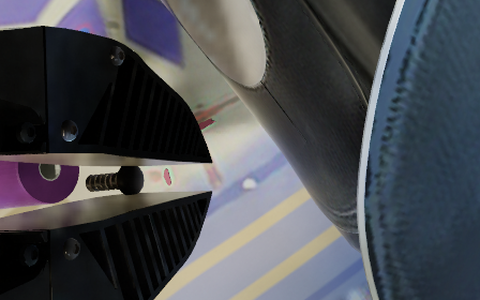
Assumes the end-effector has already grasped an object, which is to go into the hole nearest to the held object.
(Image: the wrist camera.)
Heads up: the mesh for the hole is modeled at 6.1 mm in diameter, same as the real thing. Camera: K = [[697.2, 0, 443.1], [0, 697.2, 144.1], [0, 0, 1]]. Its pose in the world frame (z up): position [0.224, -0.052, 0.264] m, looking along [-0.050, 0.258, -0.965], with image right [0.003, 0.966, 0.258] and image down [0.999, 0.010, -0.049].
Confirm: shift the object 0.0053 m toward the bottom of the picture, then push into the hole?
No. That move goes the wrong way. Swing the object's rear end 4° toward the viewer, pivoting on its leading end. Move the object 0.0053 m toward the top of the picture. Then guide it straight in.
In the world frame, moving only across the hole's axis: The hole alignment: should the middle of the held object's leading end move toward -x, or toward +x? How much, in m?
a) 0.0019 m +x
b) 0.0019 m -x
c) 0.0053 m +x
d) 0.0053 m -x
d
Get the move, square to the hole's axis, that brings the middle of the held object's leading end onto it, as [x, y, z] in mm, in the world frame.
[-5.3, -0.5, -0.2]
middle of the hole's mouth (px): (49, 168)
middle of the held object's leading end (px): (85, 183)
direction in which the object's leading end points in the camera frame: [-0.96, 0.09, 0.28]
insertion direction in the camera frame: [-0.93, 0.11, 0.34]
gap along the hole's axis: 0.0123 m
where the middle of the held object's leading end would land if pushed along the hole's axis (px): (51, 188)
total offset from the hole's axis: 0.0053 m
